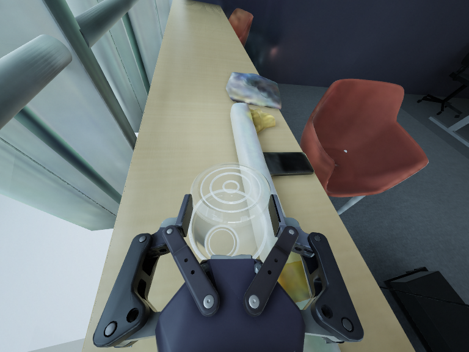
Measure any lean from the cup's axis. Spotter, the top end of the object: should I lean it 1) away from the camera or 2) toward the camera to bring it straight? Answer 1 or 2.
2
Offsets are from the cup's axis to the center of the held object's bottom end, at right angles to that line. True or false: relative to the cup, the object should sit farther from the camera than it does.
False
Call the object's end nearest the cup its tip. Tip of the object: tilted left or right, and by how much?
Right by 10°
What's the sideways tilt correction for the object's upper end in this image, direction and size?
Right, 10°
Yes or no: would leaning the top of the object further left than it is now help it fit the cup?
no
